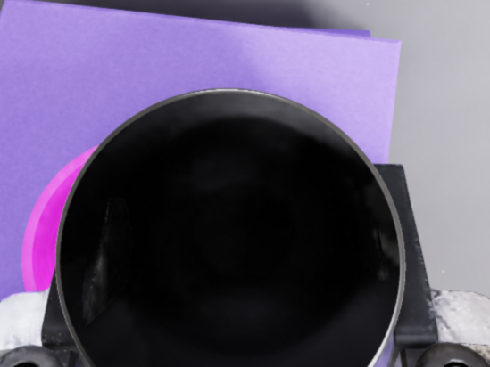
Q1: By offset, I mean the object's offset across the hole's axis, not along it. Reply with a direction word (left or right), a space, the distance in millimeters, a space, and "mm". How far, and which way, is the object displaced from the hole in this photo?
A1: right 26.1 mm
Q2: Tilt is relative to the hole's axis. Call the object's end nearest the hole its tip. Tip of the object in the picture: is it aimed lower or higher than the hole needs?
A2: higher
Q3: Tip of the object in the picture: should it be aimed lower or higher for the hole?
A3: lower
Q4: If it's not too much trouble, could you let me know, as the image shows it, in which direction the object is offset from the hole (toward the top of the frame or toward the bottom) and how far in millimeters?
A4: Toward the top of the frame, 1.8 mm
